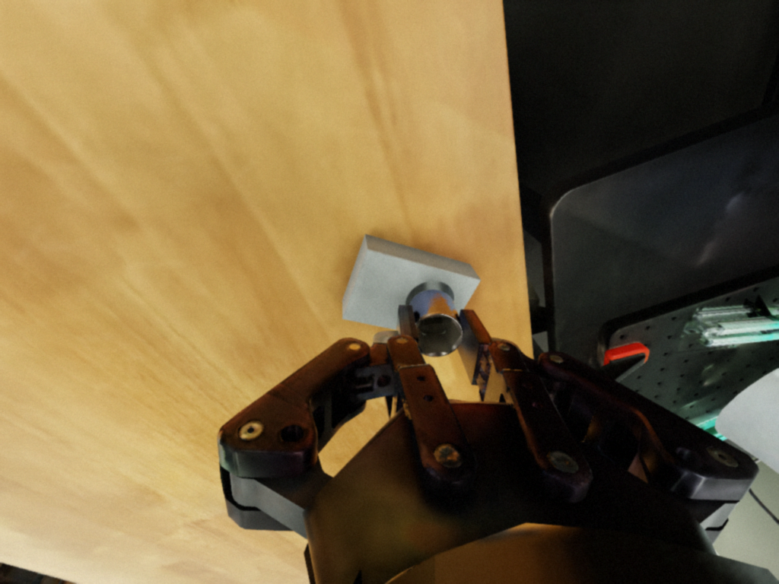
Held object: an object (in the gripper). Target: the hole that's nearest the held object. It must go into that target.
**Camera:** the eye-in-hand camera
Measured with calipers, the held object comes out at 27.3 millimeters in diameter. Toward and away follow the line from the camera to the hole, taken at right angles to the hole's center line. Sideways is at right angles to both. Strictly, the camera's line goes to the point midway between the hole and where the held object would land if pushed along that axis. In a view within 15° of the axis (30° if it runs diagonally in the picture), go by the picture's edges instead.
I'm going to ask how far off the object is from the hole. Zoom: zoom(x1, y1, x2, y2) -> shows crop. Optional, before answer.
zoom(370, 260, 480, 370)
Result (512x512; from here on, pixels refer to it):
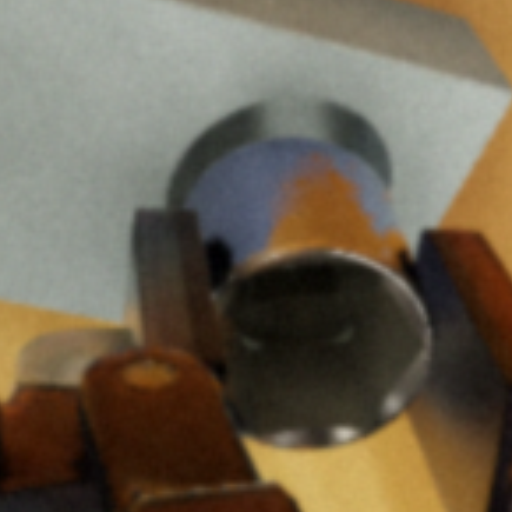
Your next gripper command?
Tilt the object's rear end 5° to the right and 10° further from the camera, pivoting on its leading end. Move the object 1.7 mm further from the camera. Then slide it straight in.
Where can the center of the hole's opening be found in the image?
(279, 194)
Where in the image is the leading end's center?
(285, 226)
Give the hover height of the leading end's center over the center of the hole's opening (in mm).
8.5
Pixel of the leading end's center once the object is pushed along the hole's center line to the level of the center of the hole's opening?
(269, 187)
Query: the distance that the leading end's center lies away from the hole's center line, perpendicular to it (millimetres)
1.9
